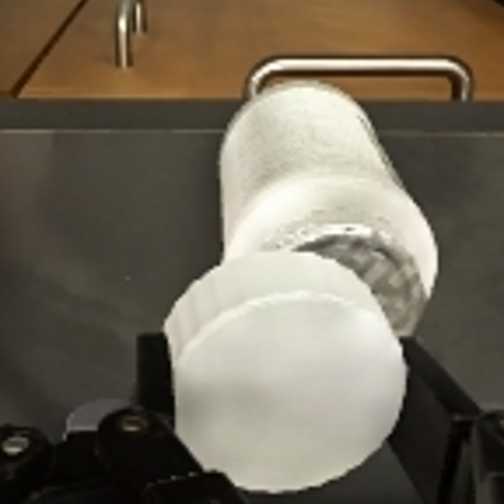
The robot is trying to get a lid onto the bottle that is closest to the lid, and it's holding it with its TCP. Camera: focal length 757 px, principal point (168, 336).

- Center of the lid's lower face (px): (271, 352)
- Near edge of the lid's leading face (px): (248, 252)
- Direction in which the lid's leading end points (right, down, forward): [-0.05, -0.51, 0.86]
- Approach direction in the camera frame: [0.05, -0.55, 0.83]
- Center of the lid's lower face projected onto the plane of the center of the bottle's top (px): (268, 324)
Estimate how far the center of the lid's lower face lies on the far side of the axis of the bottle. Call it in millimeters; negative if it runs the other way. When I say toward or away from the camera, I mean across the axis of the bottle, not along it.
+1.3
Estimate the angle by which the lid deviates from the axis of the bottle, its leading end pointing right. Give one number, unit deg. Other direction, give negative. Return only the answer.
-6
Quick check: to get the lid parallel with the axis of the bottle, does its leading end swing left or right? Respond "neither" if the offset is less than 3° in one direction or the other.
Right
